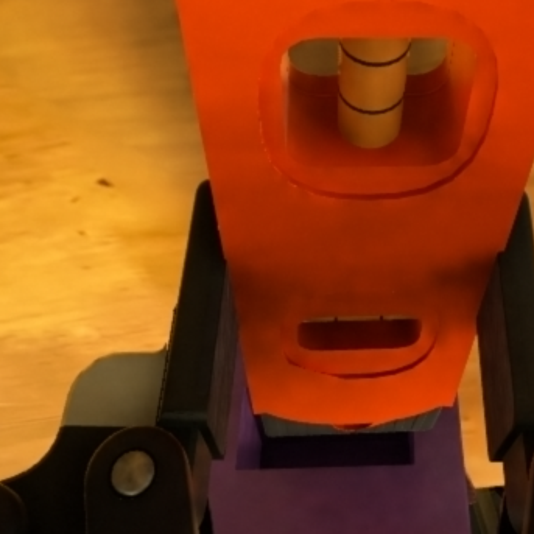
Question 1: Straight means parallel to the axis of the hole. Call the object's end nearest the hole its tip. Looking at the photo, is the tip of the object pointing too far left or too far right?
It's pointing too far left.
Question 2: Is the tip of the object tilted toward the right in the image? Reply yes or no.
no
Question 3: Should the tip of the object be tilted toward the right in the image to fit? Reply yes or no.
yes
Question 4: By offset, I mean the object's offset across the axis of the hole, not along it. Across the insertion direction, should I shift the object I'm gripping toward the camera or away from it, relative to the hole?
I should shift it away from the camera.
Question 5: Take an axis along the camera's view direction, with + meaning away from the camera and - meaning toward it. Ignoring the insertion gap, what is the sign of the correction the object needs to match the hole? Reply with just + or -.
+
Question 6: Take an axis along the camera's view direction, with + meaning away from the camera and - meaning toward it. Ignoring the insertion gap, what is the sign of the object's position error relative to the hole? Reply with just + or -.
-
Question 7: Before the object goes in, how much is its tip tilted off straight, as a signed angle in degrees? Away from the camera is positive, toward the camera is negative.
+3°
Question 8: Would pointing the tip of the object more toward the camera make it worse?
No
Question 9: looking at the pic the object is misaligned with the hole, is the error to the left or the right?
to the right
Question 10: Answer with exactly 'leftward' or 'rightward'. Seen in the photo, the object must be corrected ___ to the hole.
leftward
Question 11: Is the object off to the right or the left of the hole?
It's off to the right.
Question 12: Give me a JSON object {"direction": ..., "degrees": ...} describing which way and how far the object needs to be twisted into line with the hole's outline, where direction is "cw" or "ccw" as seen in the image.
{"direction": "cw", "degrees": 2}
